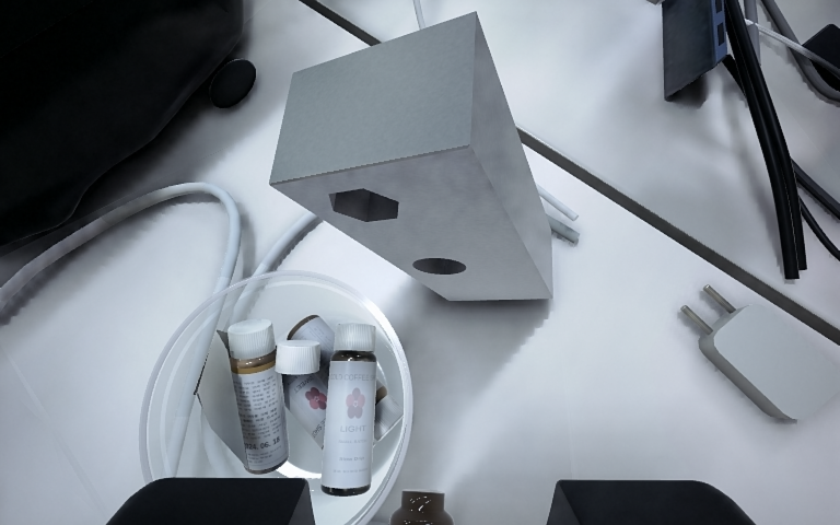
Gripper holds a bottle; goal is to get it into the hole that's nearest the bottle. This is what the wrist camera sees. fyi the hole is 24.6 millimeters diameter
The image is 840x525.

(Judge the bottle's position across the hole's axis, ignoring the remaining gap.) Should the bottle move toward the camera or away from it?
away
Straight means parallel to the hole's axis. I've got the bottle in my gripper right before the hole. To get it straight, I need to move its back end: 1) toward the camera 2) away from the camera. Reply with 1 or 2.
2
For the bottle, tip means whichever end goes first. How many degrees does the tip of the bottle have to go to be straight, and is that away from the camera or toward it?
5°, toward the camera
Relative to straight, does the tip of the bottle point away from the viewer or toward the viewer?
away
